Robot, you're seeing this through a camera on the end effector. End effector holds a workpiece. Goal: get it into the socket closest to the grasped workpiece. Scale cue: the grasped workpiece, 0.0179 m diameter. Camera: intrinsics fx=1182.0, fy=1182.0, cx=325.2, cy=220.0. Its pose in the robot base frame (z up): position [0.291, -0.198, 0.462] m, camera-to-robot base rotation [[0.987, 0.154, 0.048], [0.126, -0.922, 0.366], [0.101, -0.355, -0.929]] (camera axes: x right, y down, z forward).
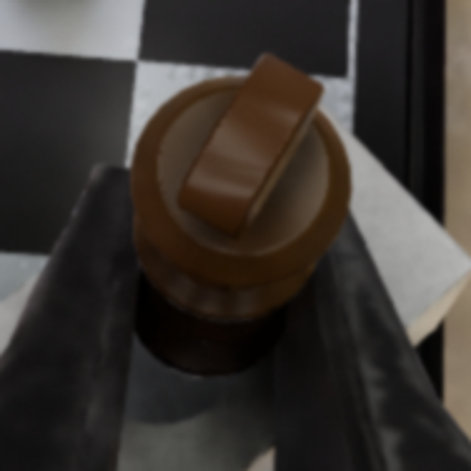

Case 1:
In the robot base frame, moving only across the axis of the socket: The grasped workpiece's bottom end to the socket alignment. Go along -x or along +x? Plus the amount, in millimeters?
-x, 4.7 mm
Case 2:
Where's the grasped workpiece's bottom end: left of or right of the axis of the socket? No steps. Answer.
Right
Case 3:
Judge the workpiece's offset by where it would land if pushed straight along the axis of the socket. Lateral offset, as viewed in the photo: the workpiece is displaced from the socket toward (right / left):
Right
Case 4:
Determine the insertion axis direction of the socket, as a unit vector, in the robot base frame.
[0.00, 0.00, -1.00]
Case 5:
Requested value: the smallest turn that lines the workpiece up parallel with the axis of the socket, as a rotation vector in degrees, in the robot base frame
[-4, -4, 0]
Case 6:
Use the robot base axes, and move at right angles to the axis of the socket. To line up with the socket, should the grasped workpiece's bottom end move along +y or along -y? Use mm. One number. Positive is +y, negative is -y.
-3.9
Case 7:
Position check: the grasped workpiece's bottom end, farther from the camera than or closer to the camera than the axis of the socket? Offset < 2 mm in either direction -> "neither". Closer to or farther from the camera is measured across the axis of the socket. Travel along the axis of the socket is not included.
Farther
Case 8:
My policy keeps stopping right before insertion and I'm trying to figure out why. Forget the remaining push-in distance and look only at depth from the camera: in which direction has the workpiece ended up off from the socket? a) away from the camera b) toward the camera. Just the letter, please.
a
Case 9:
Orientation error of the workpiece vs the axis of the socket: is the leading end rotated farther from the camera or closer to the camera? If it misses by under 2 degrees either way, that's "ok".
Farther
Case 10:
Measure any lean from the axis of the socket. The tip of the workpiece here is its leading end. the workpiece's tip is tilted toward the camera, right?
no
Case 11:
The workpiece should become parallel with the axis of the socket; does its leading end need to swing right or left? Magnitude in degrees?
Right, 2.7 degrees
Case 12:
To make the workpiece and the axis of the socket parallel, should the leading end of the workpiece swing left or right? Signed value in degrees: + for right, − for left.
+2.7
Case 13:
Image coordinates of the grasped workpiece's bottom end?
(208, 302)
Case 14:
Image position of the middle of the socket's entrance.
(161, 337)
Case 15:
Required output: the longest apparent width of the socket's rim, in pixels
177 px
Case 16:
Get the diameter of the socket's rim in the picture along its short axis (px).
168 px
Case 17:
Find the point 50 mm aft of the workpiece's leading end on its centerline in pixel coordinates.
(250, 151)
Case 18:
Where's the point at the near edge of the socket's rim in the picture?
(163, 424)
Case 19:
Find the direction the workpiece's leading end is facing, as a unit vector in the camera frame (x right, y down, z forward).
[-0.15, 0.28, 0.95]
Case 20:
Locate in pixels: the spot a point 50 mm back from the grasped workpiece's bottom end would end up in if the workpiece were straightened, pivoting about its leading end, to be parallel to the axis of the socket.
(214, 100)
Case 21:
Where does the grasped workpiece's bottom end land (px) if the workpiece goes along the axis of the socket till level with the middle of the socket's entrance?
(207, 310)
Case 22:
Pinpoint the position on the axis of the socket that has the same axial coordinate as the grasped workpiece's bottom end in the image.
(160, 329)
